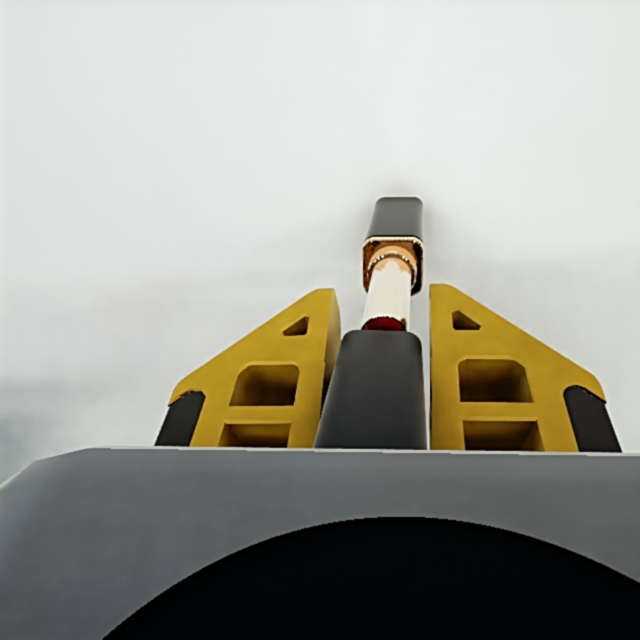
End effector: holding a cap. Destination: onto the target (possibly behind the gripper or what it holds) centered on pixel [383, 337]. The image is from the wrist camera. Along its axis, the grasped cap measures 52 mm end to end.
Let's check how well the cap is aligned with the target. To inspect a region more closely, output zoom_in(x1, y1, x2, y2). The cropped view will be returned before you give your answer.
zoom_in(270, 250, 490, 470)
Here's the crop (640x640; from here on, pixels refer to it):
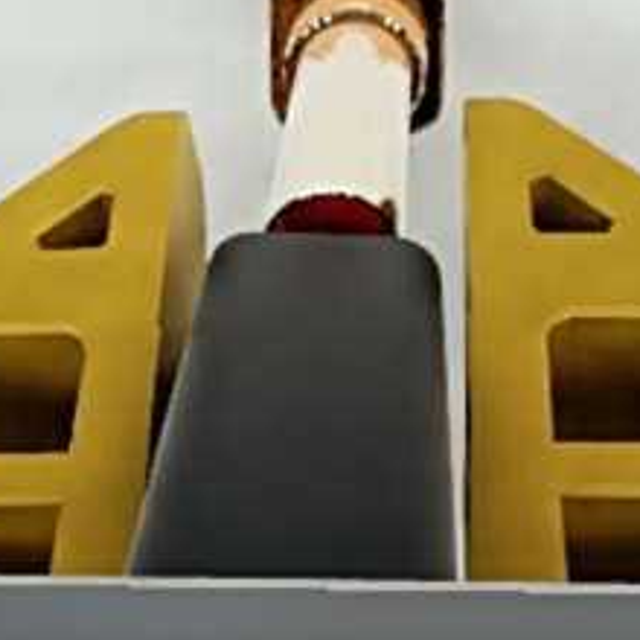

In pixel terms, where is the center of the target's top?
(330, 254)

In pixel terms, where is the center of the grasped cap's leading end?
(321, 341)

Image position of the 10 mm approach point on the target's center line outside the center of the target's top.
(321, 327)

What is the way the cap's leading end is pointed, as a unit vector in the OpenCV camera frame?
[0.13, -0.35, 0.93]

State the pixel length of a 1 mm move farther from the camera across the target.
13.9

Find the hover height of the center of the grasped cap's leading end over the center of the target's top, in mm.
4

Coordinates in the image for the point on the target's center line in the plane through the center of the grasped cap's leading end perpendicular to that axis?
(327, 279)

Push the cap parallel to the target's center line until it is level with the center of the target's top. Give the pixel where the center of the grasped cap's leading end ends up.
(324, 315)

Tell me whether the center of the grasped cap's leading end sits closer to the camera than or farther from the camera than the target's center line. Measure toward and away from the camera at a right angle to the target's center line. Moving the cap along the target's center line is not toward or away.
farther

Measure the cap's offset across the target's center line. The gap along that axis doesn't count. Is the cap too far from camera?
Yes

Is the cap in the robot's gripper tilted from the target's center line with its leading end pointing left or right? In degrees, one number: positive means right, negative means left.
-1

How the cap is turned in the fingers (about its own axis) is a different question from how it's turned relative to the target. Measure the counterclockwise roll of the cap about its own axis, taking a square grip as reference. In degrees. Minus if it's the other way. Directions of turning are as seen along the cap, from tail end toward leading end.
-3

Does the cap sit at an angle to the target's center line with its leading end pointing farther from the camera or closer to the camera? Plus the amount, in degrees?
4 deg farther

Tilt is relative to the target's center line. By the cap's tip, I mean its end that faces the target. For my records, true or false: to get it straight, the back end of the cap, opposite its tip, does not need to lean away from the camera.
False

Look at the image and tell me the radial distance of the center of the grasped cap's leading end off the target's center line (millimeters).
5
